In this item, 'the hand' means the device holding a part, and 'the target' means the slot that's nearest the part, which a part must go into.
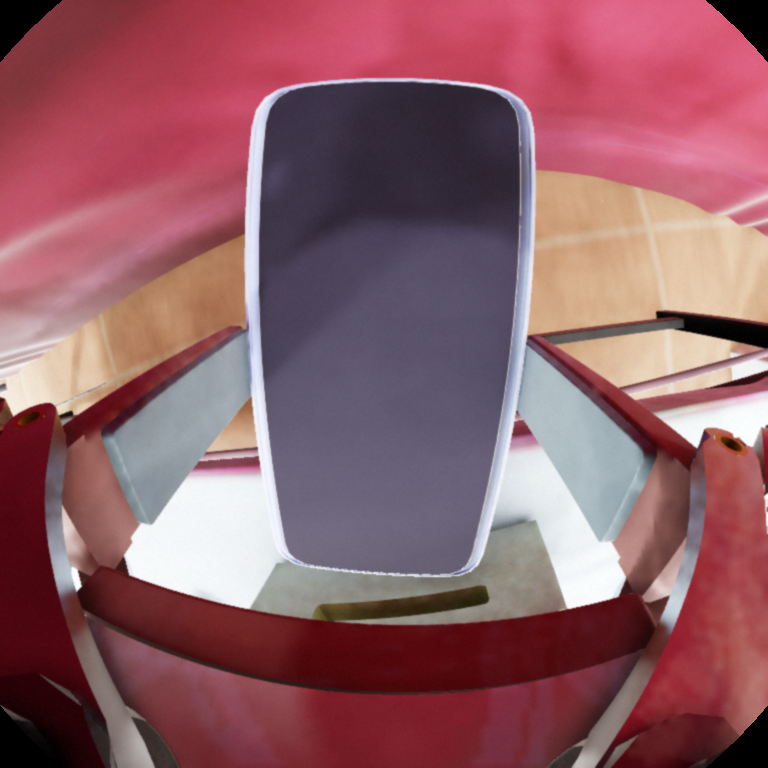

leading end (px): (377, 568)
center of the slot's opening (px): (395, 607)
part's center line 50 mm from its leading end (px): (380, 460)
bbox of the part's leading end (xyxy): [292, 551, 462, 578]
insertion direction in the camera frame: [0.32, 0.93, 0.19]
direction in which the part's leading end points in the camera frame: [-0.03, 0.95, 0.31]
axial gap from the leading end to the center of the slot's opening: 25.4 mm
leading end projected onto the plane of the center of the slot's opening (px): (396, 607)
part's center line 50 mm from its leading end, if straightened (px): (327, 458)
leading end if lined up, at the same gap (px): (375, 568)

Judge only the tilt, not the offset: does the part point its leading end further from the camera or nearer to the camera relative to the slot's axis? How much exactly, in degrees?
further, 13°

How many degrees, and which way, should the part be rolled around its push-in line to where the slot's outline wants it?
4° clockwise.
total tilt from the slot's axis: 21°
